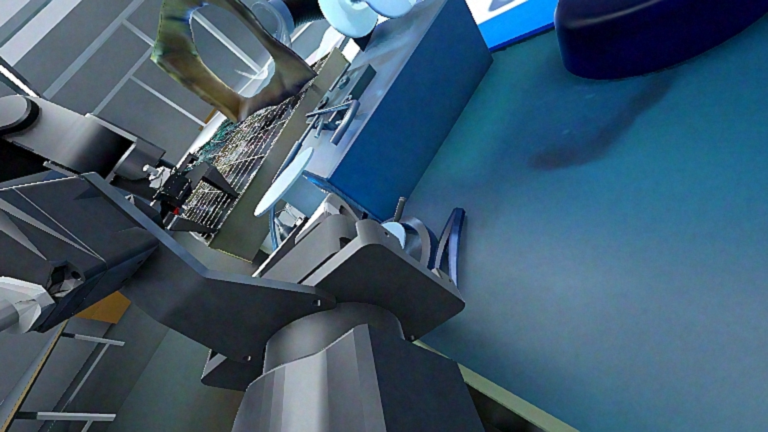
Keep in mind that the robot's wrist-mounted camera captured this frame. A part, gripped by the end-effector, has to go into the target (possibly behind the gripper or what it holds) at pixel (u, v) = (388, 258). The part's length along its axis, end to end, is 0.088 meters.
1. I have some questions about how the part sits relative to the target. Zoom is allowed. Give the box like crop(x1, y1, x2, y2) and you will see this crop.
crop(250, 150, 450, 350)
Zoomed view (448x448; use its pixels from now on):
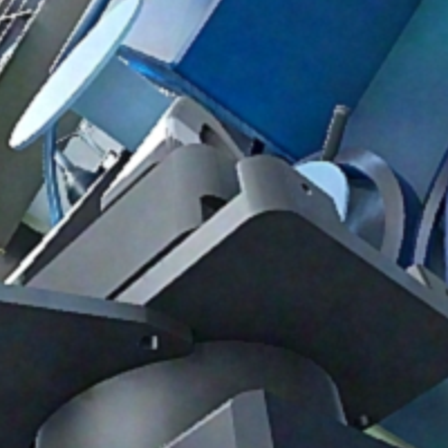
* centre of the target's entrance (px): (309, 243)
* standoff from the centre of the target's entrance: 7.6 mm
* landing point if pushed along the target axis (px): (300, 237)
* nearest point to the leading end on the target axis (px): (295, 235)
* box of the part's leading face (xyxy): [230, 163, 348, 301]

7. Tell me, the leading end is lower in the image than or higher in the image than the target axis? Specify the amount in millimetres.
higher, 0.3 mm

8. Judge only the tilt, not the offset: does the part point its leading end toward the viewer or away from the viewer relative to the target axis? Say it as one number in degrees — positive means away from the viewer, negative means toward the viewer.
-9

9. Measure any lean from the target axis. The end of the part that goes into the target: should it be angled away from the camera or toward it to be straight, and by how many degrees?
Away from the camera, 9°

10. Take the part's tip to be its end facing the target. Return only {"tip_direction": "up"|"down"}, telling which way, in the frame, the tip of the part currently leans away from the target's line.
{"tip_direction": "down"}

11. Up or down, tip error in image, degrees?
Down 5°

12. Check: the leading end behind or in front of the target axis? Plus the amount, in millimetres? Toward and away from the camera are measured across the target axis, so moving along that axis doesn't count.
behind, 5.8 mm

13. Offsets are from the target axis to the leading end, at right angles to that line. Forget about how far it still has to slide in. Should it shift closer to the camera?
Yes
